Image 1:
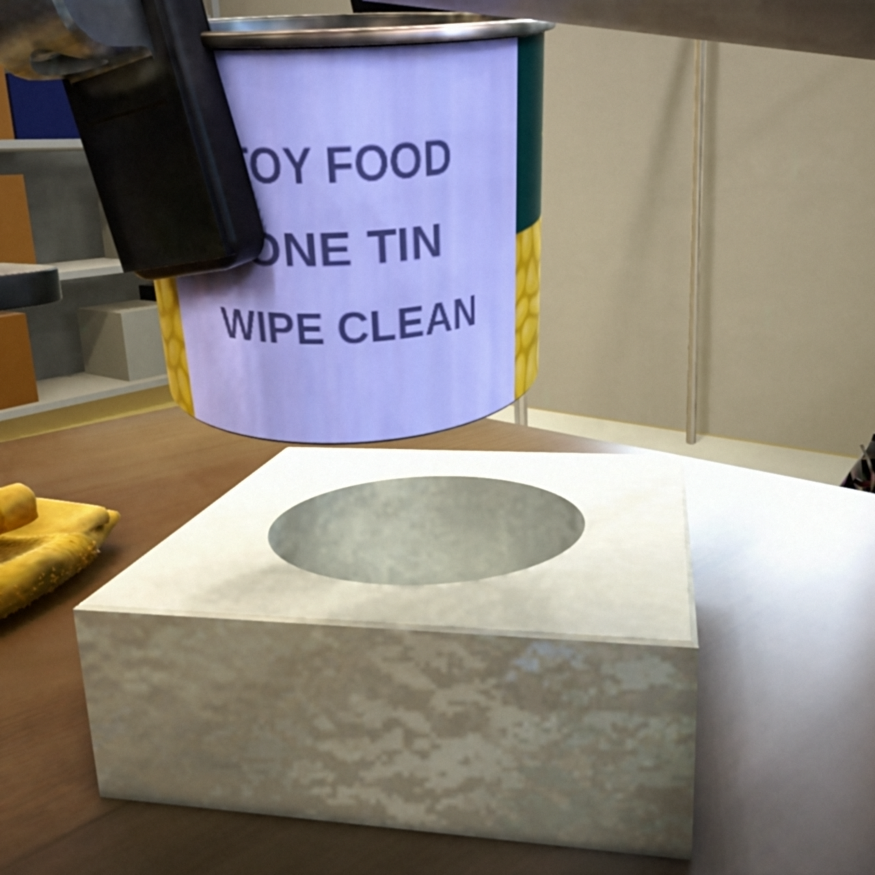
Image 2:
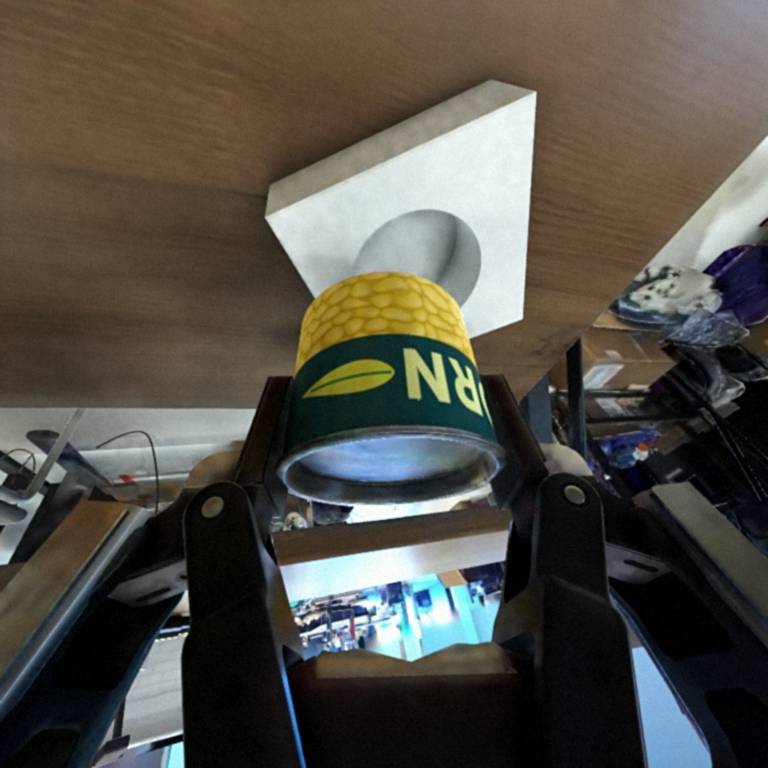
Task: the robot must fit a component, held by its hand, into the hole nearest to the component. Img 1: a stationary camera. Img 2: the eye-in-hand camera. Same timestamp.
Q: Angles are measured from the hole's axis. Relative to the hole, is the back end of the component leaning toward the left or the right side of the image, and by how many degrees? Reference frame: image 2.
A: Toward the left side, 10 degrees

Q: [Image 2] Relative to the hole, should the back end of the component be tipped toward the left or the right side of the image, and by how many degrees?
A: Toward the right side, 10 degrees

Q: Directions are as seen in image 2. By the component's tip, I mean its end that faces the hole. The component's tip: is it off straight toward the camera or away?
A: Toward, by 3°.

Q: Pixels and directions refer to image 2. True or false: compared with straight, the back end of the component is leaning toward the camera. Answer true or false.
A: false

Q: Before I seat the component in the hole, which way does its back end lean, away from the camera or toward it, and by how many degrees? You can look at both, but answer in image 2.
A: Away from the camera, by 3 degrees.

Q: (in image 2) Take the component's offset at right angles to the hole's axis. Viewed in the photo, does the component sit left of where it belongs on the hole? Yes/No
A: Yes

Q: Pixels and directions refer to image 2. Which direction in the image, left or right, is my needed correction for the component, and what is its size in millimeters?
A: Right, 22.3 mm

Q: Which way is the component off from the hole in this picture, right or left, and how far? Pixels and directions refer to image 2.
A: Left, 22.3 mm
